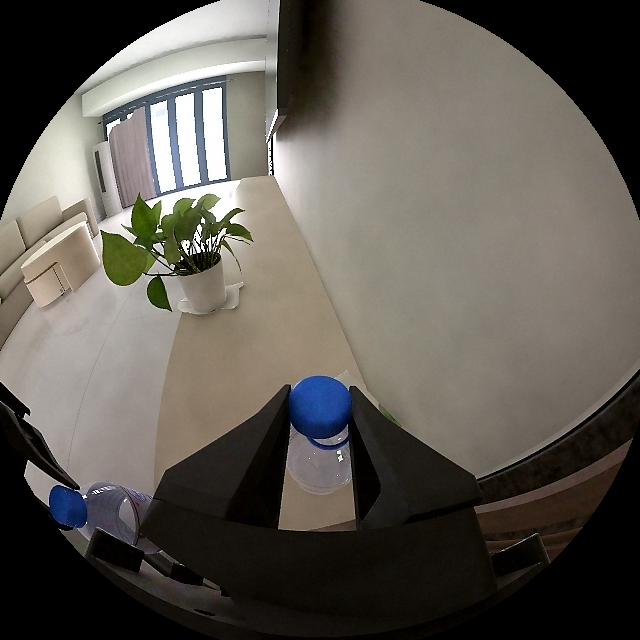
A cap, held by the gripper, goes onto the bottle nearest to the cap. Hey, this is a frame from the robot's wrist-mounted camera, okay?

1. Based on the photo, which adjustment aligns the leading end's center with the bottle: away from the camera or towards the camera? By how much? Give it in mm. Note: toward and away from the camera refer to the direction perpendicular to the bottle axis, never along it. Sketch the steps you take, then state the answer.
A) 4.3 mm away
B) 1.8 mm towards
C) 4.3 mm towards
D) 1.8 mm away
Leading end at [319, 413], bottle at [330, 418]
Gap along the axis ≈ 15.1 mm
Pushed straight on, it lands at [318, 423]
Its miss has a component of 7.1 px towards the camera
Scale that way ≈ 1.65 px/mm
Offset = 7.1 / 1.65 = 4.3 mm
So: A

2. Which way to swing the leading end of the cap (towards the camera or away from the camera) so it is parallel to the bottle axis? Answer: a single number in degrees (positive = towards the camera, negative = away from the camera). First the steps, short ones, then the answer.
If it were straight, the cap would be seen about 24° from end-on
It's seen about 33° from end-on
Its tail end leans 33 - 24 = 9° away from the camera, so its leading end points towards the camera
So: -9

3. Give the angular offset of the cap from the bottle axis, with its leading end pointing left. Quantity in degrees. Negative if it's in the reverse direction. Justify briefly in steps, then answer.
Leading end at [319, 413]
10 mm back along its center line: [320, 401]
If it were straight, that would be at [320, 404]
The difference has a component of 0.5 px left
At about 2.21 px/mm, that's 0.5 / 2.21 = 0.2 mm
Its tail end leans asin(0.2 / 10) = 1° that way, so its leading end points right
So: -1
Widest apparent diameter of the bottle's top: 46 px
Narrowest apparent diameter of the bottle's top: 41 px
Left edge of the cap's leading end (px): [289, 409]
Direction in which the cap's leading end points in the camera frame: [-0.03, 0.83, 0.56]
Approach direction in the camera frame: [-0.03, 0.73, 0.68]
